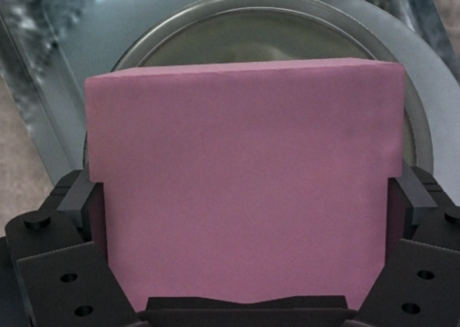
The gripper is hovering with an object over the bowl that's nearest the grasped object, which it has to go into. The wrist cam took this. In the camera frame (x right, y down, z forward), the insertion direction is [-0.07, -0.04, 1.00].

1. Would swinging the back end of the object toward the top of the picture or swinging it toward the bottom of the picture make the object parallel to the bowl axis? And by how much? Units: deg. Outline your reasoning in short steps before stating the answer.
Leading end at [243, 172]
50 mm back along its center line: [245, 217]
If it were straight, that would be at [259, 184]
The difference has a component of 33.6 px toward the bottom of the picture
At about 4.16 px/mm, that's 33.6 / 4.16 = 8.1 mm
Its back end leans asin(8.1 / 50) = 9° that way, so its leading end points toward the top of the picture
Final answer: up, 9 deg
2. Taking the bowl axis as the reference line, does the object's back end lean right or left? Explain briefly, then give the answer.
Leading end at [243, 172]
50 mm back along its center line: [245, 217]
If it were straight, that would be at [259, 184]
The difference has a component of 13.5 px left
At about 4.16 px/mm, that's 13.5 / 4.16 = 3.2 mm
Its back end leans asin(3.2 / 50) = 4° that way, so its leading end points right
Final answer: left
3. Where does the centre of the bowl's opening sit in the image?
[262, 167]
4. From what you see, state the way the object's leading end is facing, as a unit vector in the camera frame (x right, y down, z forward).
[0.00, -0.20, 0.98]
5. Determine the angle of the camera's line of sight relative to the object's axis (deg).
12 deg
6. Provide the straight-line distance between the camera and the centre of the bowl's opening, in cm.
22.5 cm
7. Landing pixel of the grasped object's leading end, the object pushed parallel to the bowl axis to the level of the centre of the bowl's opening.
[236, 167]
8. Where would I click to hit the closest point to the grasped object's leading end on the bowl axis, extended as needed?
[273, 172]
